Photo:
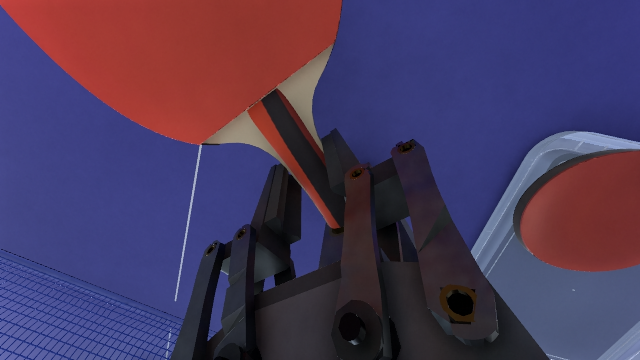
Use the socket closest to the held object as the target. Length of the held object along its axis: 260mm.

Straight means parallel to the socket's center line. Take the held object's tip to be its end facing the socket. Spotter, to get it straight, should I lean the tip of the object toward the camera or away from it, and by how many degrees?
Toward the camera, 13°
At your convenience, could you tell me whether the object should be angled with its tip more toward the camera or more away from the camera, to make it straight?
Toward
